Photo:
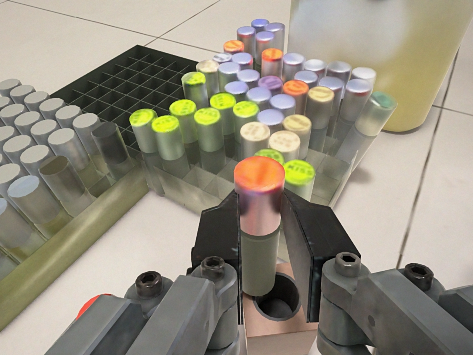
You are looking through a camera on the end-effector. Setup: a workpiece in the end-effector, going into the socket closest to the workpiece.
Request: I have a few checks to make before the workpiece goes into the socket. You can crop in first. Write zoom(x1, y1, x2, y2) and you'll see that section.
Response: zoom(190, 160, 350, 320)
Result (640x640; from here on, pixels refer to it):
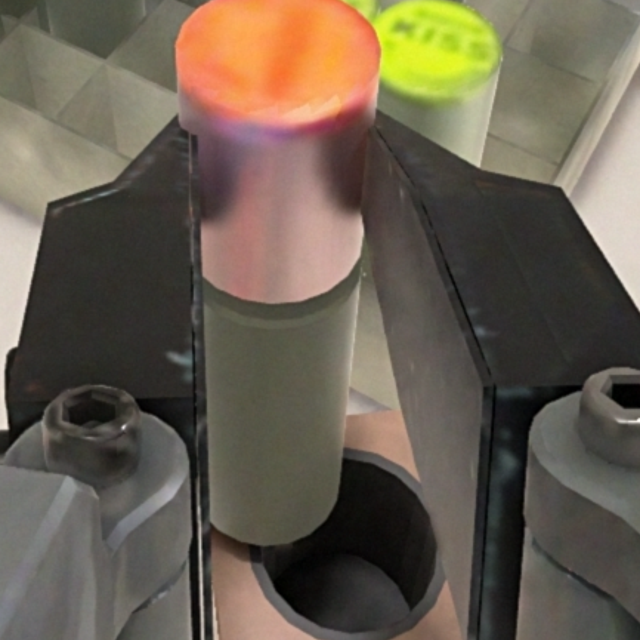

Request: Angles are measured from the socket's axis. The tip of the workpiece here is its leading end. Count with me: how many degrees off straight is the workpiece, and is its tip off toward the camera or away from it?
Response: 6.5 degrees, toward the camera.

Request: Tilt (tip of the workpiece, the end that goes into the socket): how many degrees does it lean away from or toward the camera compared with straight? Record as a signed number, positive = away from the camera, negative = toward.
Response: -6.5°

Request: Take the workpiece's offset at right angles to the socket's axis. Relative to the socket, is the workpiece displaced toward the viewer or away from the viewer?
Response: Away from the viewer

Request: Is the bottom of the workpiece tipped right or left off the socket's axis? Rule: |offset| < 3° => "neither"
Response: neither
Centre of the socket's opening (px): (347, 541)
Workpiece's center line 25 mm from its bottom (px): (268, 373)
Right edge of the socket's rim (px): (437, 551)
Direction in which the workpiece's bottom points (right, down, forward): [0.02, 0.75, 0.66]
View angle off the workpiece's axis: 30.8°
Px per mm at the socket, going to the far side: 7.4
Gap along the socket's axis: 2.6 mm
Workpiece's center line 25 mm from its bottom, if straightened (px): (265, 393)
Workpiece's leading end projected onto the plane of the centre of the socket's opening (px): (264, 492)
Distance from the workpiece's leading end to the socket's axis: 12.8 mm
